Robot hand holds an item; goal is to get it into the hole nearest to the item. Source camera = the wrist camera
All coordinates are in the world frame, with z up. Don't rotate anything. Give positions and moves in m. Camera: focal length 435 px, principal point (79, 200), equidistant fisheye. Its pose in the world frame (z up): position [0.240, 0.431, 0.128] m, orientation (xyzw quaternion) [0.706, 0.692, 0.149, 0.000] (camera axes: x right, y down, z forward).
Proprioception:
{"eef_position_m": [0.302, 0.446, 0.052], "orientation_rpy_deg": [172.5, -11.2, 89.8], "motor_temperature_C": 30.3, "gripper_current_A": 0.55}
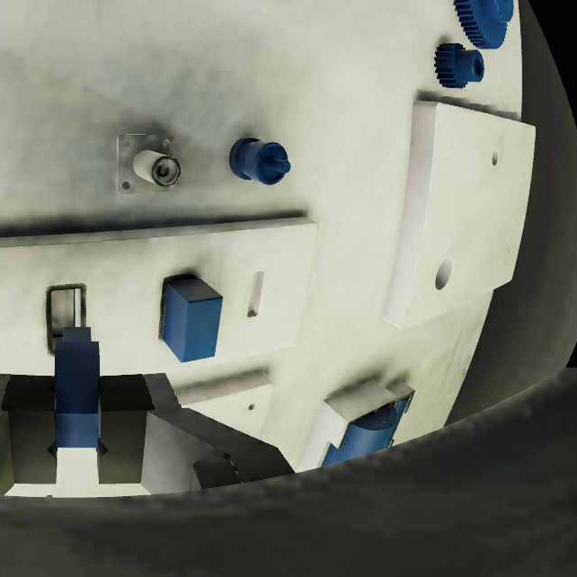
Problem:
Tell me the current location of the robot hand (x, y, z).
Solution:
[0.302, 0.446, 0.052]
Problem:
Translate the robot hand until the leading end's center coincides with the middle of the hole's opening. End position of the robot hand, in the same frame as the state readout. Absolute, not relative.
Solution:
[0.304, 0.448, 0.029]
